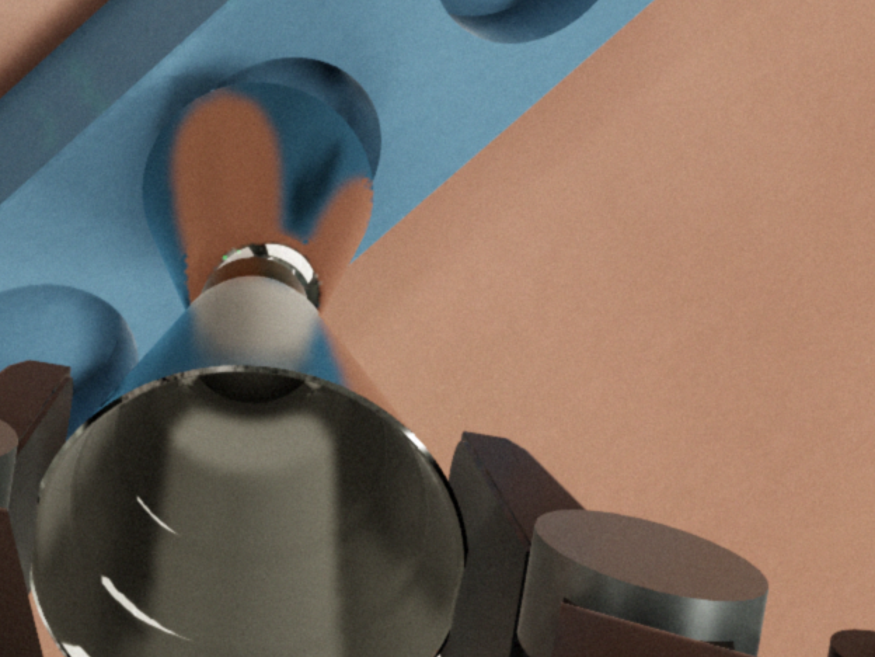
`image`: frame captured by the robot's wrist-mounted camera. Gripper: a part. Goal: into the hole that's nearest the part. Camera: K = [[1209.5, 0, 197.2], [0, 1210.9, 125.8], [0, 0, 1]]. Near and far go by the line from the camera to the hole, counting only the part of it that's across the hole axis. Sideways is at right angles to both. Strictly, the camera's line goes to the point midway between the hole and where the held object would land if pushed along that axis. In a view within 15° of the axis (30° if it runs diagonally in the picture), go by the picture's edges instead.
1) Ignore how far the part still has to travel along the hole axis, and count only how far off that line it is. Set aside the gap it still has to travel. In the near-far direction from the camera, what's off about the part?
It's too near the camera.

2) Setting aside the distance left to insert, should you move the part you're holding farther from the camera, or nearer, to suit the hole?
Farther

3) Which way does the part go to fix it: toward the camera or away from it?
Away from the camera, 8.5 mm.

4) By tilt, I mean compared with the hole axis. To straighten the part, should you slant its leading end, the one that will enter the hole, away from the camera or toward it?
toward

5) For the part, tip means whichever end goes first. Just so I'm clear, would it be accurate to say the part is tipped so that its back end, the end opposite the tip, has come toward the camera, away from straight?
Yes

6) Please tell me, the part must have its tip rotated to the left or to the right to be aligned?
To the left.

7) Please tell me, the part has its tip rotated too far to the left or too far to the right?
Too far to the right.

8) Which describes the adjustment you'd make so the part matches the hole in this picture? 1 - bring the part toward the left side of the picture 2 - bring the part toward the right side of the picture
2

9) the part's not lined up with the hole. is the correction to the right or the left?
to the right
